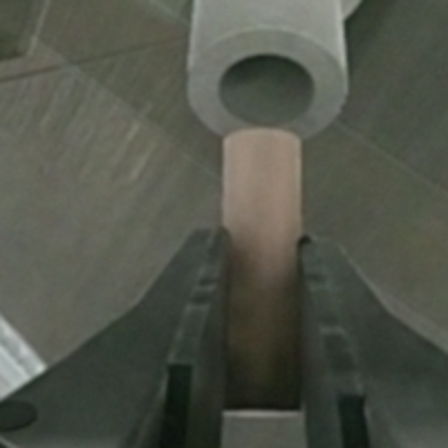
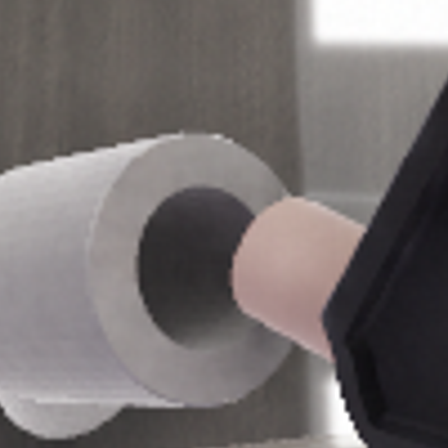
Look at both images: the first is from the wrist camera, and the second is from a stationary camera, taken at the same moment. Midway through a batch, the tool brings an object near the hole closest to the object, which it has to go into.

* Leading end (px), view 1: [262, 141]
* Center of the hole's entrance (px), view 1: [266, 90]
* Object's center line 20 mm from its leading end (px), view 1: [261, 261]
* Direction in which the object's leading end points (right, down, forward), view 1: [0.00, -0.91, 0.42]
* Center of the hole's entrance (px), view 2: [206, 268]
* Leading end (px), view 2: [280, 258]
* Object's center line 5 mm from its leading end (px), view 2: [317, 277]
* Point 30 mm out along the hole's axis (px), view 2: [411, 250]
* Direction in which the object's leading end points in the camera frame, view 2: [-0.70, -0.33, 0.63]
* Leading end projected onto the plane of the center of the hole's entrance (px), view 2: [200, 265]
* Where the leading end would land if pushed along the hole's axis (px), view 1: [262, 88]
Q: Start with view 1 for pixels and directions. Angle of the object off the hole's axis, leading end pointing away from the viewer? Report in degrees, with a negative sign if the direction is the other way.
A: -25
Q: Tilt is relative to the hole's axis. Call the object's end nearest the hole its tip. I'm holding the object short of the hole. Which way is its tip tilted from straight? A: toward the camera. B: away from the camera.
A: A
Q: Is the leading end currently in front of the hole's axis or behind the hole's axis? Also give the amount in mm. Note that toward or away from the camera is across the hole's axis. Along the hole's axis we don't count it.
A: 0.5 mm in front
